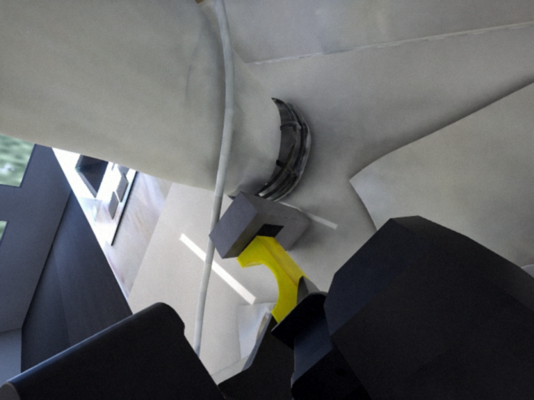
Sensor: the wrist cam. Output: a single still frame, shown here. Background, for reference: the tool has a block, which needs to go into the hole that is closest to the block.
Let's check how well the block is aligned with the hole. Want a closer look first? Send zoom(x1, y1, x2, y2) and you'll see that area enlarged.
zoom(180, 180, 320, 320)
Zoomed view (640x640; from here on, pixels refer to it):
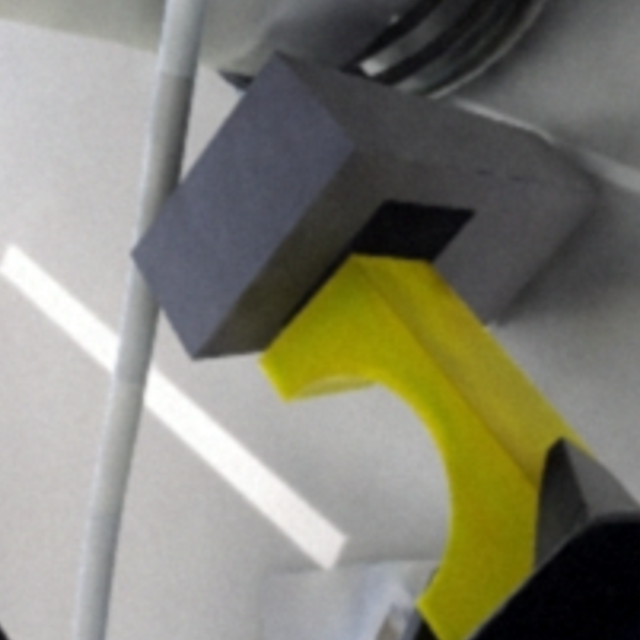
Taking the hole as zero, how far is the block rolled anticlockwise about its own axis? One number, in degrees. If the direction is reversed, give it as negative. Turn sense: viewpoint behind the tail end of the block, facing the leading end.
-4
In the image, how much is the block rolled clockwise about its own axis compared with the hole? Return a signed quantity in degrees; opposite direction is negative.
4
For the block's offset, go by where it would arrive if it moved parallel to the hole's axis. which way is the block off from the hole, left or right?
left
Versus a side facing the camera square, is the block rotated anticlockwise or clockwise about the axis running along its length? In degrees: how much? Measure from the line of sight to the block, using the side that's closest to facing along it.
26 degrees anticlockwise
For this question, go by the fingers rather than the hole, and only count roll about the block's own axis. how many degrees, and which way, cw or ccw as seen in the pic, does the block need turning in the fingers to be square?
4° ccw
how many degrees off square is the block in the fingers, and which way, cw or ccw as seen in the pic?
4° cw
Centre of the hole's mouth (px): (385, 264)
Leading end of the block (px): (347, 306)
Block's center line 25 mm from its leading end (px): (421, 404)
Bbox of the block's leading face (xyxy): [255, 253, 428, 358]
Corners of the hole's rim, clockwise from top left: (380, 199), (477, 210), (389, 315), (280, 324)
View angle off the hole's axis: 66 degrees
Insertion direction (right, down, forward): [-0.58, -0.62, 0.53]
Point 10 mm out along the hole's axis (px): (413, 300)
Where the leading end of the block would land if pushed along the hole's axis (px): (343, 302)
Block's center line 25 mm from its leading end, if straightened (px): (419, 405)
